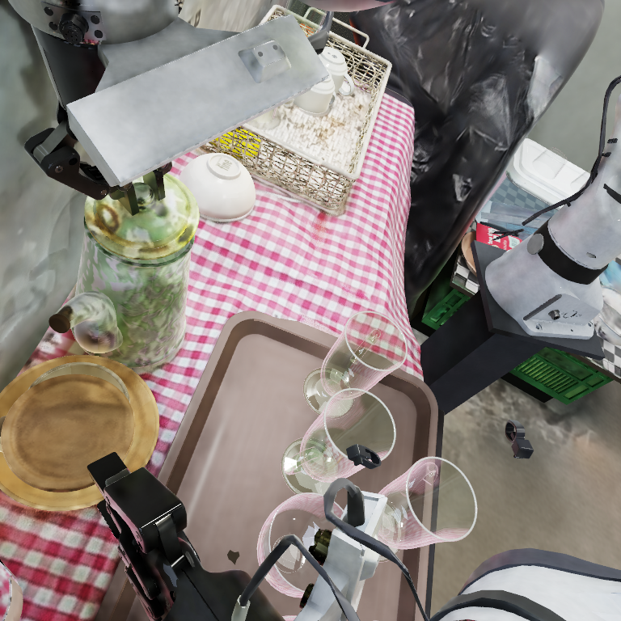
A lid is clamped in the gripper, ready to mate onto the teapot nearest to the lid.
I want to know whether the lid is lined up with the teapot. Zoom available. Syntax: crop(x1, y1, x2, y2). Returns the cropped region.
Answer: crop(30, 130, 240, 340)
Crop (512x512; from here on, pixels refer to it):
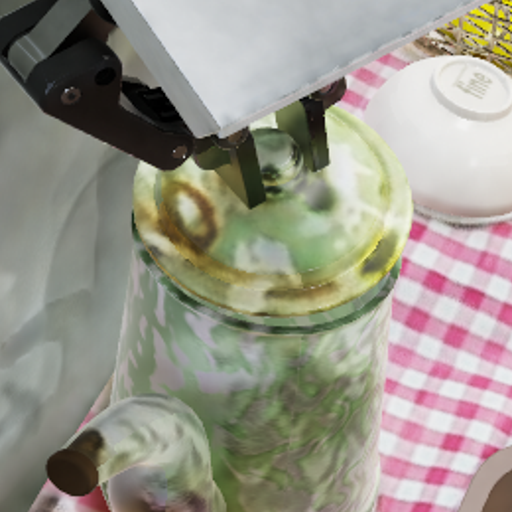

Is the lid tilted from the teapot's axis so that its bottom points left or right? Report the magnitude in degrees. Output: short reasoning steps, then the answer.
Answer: Bottom at (276, 203)
30 mm back along its center line: (268, 154)
If it were straight, that would be at (284, 143)
The difference has a component of 13.9 px left
At about 3.06 px/mm, that's 13.9 / 3.06 = 4.5 mm
Its top leans asin(4.5 / 30) = 9° that way, so its bottom points right
Answer: right, 9 deg

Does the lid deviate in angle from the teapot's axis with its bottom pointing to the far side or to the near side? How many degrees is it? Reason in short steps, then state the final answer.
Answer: Bottom at (276, 203)
30 mm back along its center line: (268, 154)
If it were straight, that would be at (284, 143)
The difference has a component of 11.7 px to the near side
At about 2.02 px/mm, that's 11.7 / 2.02 = 5.8 mm
Its top leans asin(5.8 / 30) = 11° that way, so its bottom points to the far side
Answer: far side, 11 deg

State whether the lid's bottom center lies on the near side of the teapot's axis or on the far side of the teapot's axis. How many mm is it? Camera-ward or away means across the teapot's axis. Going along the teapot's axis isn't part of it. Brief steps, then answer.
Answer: Bottom at (276, 203), teapot at (272, 231)
Gap along the axis ≈ 15.5 mm
Pushed straight on, it lands at (273, 231)
Its miss has a component of 0.3 px to the near side
Scale that way ≈ 1.96 px/mm
Offset = 0.3 / 1.96 = 0.2 mm
Answer: near side, 0.2 mm

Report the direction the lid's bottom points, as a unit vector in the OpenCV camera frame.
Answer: [-0.21, 0.38, 0.90]

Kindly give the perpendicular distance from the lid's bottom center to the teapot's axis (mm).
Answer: 0.3 mm
